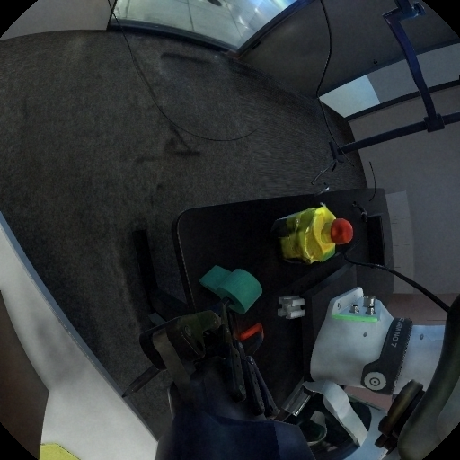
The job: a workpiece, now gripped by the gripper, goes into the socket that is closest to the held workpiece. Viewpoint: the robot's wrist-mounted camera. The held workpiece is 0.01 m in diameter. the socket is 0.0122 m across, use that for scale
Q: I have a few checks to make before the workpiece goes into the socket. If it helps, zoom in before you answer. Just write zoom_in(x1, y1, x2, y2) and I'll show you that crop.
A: zoom_in(170, 260, 270, 360)
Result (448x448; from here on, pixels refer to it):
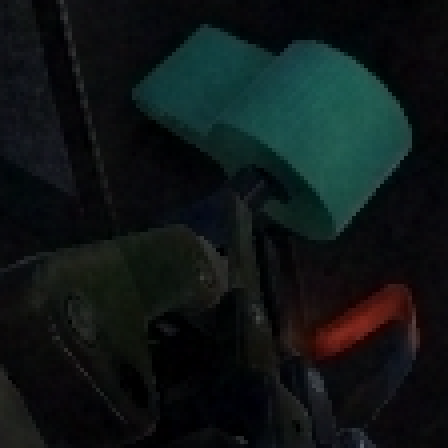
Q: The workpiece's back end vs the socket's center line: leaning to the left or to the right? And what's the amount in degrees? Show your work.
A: Leading end at (257, 180)
10 mm back along its center line: (227, 211)
If it were straight, that would be at (228, 211)
The difference has a component of 0.3 px to the left
At about 4.52 px/mm, that's 0.3 / 4.52 = 0.1 mm
Its back end leans asin(0.1 / 10) = 1° that way, so its leading end points to the right
Answer: left, 1 degree
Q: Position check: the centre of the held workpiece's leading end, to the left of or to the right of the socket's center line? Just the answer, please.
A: left
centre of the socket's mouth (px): (269, 184)
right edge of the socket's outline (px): (289, 202)
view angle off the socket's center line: 71 degrees
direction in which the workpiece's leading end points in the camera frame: [0.65, -0.55, 0.51]
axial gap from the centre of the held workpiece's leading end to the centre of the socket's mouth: 1.3 mm
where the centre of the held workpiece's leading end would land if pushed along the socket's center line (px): (261, 176)
